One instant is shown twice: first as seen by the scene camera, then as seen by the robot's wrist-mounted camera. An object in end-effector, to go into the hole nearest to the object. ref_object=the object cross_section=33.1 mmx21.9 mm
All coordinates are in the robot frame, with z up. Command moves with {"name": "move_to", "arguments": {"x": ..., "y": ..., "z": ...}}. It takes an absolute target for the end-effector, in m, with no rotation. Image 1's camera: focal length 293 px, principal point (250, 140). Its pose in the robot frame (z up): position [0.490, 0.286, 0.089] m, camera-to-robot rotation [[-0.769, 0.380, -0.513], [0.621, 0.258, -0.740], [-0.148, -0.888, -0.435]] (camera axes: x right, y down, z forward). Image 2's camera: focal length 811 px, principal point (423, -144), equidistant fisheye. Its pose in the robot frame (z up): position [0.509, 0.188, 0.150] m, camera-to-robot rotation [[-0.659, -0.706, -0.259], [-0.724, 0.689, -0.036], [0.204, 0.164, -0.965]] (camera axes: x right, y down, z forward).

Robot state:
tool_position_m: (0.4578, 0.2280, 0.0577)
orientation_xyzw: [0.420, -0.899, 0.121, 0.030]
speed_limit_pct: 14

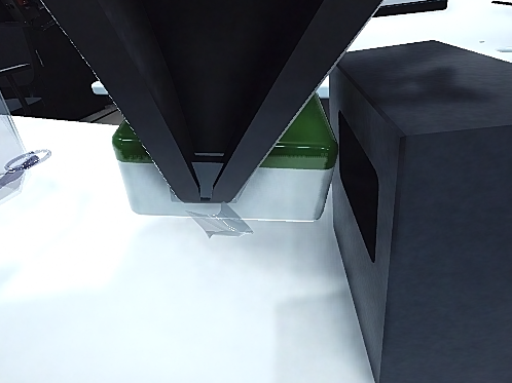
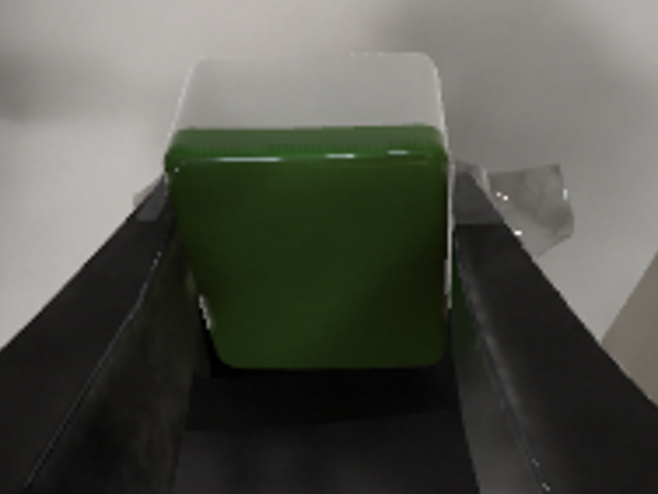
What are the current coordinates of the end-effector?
(0.4578, 0.2280, 0.0577)

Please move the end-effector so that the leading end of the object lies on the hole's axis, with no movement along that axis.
{"name": "move_to", "arguments": {"x": 0.4614, "y": 0.2320, "z": 0.0510}}
